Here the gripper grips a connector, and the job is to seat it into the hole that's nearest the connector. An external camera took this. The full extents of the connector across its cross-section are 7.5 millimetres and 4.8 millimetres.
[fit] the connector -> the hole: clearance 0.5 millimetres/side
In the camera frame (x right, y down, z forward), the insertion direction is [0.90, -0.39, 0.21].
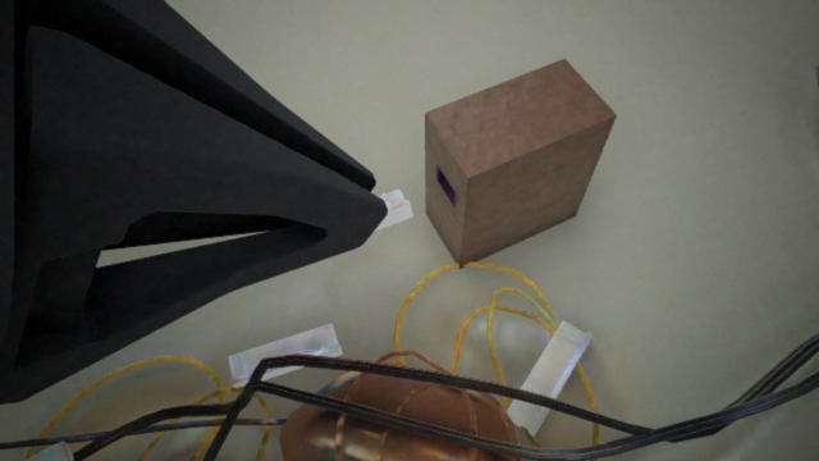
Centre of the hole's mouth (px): (446, 186)
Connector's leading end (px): (407, 201)
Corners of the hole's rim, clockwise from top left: (438, 166), (454, 192), (453, 205), (438, 180)
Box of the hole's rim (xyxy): [438, 166, 454, 205]
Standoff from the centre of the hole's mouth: 11 mm
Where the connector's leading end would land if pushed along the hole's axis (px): (445, 185)
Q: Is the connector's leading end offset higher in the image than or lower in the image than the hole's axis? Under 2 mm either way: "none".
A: none
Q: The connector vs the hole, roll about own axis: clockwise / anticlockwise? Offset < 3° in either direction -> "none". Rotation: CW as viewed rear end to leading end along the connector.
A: Anticlockwise
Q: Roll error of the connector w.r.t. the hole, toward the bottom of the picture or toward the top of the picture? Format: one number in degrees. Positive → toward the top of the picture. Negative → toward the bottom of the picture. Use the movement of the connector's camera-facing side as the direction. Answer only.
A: 18.3
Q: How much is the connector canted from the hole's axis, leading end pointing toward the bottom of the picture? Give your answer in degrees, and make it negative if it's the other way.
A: 2.3
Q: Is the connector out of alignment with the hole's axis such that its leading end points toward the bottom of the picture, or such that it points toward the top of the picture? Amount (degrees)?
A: 2.3° down
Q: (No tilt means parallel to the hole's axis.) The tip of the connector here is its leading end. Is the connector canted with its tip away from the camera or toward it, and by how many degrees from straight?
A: Tip toward the camera, 6.5°
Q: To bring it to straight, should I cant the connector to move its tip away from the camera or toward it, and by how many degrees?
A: Tip away from the camera, 6.5°
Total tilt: 6.9°
